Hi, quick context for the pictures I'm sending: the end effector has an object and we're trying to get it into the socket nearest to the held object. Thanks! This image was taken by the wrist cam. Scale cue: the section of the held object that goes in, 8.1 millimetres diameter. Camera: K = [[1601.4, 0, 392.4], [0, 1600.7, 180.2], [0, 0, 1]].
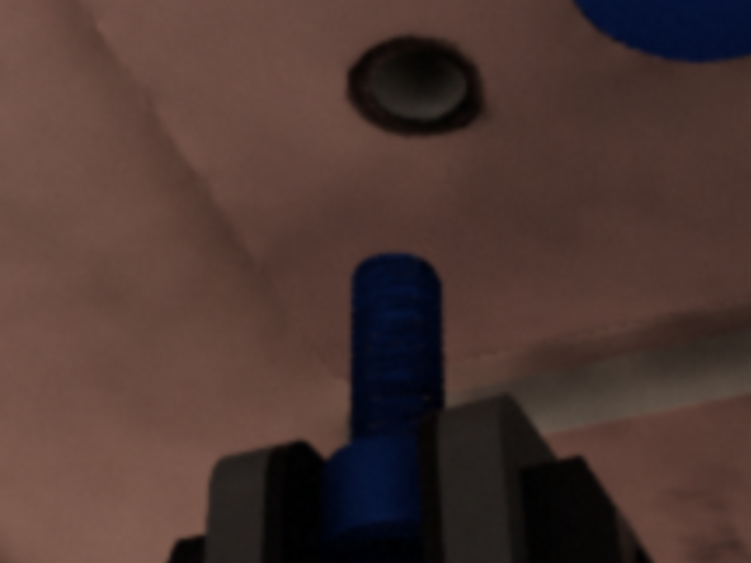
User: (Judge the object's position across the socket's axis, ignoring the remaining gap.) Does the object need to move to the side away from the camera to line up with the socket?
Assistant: No

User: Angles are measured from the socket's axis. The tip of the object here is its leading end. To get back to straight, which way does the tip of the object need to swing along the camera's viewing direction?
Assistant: Away from the camera

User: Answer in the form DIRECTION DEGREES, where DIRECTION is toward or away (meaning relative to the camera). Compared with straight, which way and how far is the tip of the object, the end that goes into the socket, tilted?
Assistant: toward 3.3

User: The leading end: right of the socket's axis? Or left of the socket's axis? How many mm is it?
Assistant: Left, 1.3 mm

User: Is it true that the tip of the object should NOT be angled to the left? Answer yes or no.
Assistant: yes

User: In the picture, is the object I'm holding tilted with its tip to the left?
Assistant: Yes

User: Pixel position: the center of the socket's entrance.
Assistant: [417, 88]

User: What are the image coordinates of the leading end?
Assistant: [396, 279]

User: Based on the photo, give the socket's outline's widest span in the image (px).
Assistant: 97 px

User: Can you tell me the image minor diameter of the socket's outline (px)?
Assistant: 71 px

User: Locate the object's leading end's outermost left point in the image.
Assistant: [351, 279]

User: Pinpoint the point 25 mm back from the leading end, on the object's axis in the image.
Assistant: [398, 525]

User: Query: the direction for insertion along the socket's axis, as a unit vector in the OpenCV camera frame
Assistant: [0.03, -0.72, 0.70]

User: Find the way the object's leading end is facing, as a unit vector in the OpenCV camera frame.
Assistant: [0.00, -0.75, 0.66]

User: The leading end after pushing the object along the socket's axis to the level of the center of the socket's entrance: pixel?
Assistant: [400, 181]

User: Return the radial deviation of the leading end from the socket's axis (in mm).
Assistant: 12.3 mm
